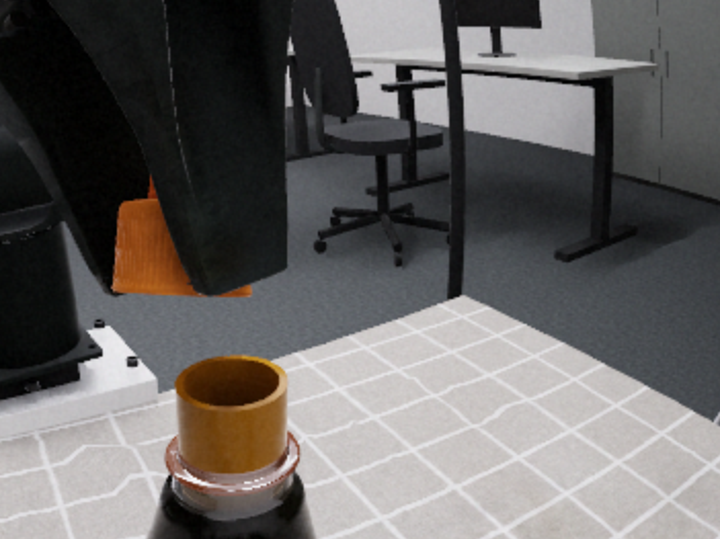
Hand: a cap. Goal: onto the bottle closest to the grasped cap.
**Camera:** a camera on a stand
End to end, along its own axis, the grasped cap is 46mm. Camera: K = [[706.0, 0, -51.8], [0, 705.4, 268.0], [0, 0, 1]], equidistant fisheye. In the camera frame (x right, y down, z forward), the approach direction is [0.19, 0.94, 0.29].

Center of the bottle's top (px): (231, 381)
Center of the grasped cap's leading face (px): (181, 293)
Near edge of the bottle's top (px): (234, 411)
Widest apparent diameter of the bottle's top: 114 px
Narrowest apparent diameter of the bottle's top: 56 px
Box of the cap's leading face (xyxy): [111, 290, 251, 297]
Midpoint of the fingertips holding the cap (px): (187, 281)
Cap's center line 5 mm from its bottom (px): (182, 271)
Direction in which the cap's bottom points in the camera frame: [-0.04, 1.00, 0.00]
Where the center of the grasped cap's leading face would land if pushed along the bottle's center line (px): (186, 360)
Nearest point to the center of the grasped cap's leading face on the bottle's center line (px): (229, 310)
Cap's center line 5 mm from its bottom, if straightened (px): (179, 272)
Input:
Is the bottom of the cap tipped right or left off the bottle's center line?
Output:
Left
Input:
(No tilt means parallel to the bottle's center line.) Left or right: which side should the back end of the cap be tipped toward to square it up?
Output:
Left
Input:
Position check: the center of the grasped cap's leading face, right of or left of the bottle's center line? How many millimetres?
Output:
Left, 10 mm
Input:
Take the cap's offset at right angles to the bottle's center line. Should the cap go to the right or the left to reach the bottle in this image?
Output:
The right
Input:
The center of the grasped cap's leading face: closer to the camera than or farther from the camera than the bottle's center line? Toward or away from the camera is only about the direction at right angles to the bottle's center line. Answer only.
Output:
Farther
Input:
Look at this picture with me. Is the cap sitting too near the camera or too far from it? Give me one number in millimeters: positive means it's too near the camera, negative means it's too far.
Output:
-11 mm
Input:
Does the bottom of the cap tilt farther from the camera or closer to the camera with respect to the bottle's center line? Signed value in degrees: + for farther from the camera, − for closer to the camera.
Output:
-20
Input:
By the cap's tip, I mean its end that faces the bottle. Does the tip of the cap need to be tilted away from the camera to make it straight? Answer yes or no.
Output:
yes
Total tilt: 21°
